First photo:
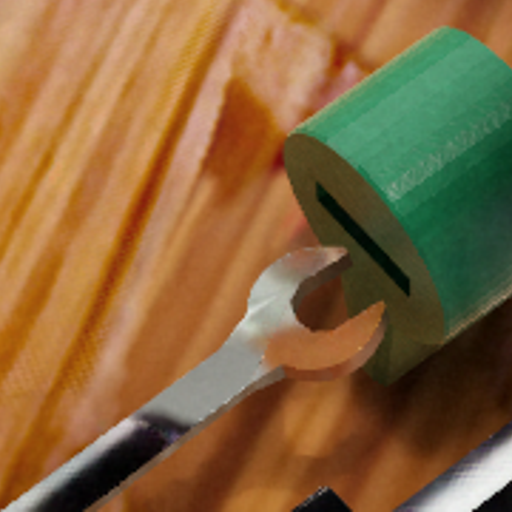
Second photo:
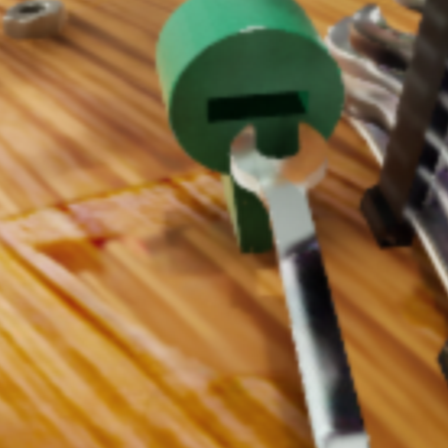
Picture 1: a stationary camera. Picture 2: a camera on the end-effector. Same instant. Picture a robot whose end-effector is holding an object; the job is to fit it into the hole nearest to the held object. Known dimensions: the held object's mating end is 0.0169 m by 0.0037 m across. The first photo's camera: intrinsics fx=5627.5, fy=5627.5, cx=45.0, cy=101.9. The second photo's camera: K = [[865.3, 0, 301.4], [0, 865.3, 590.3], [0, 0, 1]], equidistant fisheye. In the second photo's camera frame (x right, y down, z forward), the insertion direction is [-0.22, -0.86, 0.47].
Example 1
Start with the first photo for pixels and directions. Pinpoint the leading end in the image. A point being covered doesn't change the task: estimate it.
[367, 278]
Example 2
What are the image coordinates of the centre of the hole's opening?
[363, 239]
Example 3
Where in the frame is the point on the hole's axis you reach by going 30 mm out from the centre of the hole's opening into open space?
[172, 375]
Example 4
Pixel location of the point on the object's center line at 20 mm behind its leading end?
[238, 372]
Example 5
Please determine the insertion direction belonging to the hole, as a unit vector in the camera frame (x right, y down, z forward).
[0.79, -0.55, 0.27]
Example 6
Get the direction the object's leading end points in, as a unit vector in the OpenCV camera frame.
[0.81, -0.58, 0.11]
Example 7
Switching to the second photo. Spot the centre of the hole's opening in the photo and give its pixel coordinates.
[258, 106]
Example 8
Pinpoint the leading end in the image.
[274, 130]
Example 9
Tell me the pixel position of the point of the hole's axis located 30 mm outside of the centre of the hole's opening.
[293, 196]
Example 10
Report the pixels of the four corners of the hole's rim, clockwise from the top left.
[206, 99], [309, 90], [307, 114], [207, 122]
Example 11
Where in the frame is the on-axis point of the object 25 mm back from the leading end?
[293, 223]
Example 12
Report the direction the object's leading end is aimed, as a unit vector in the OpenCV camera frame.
[-0.15, -0.93, 0.34]
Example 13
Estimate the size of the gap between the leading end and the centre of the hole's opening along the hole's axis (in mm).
1.5
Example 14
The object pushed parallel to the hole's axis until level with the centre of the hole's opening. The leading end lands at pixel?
[272, 126]
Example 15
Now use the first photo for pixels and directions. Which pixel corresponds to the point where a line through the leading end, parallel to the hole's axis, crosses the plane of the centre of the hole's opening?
[377, 271]
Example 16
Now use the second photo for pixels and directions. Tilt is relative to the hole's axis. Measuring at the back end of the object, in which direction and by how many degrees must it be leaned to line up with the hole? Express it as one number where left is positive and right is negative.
-6°
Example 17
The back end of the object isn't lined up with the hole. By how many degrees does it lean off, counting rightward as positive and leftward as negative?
-6°
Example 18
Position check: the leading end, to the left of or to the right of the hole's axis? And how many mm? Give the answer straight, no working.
1.0 mm right
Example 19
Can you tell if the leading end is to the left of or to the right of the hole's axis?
right
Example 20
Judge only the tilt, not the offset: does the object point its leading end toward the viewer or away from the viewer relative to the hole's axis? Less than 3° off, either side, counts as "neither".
toward
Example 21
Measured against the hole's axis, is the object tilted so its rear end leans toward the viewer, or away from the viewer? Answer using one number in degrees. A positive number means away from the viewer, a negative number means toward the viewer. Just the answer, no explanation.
7
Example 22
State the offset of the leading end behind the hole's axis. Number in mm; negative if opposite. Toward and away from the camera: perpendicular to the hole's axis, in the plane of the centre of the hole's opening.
5.2
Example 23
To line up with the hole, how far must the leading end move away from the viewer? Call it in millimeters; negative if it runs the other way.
-5.2
